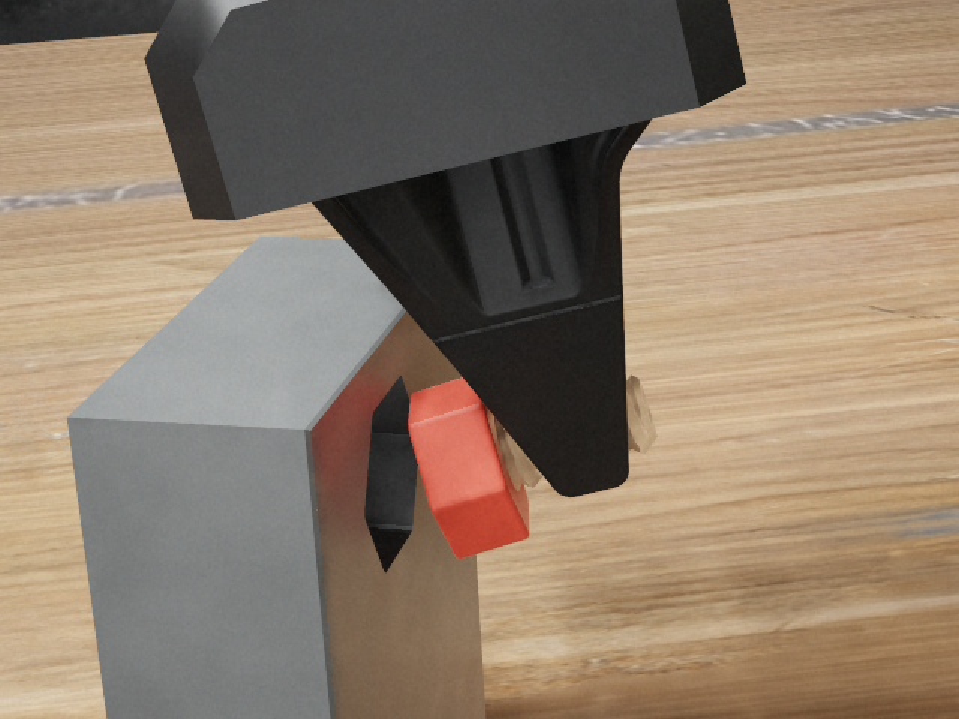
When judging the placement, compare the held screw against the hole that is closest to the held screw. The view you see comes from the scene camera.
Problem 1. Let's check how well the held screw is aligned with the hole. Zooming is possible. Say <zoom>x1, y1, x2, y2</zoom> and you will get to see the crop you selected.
<zoom>280, 230, 720, 670</zoom>
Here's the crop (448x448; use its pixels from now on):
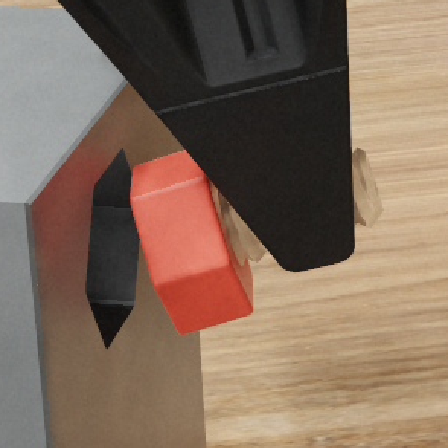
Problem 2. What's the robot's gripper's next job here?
Tilt the held screw's back end 20 deg toward the bottom of the picture and 6 deg toward the viewer, pivoting on its leading end. Then push it straight in.
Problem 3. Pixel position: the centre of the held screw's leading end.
(155, 251)
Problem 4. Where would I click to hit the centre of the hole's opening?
(114, 248)
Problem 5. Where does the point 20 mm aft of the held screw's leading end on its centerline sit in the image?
(279, 212)
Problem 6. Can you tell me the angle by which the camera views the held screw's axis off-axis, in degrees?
81 deg
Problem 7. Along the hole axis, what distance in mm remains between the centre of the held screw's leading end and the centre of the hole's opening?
6.4 mm
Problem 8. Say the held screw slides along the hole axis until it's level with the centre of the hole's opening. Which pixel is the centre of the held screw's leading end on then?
(114, 248)
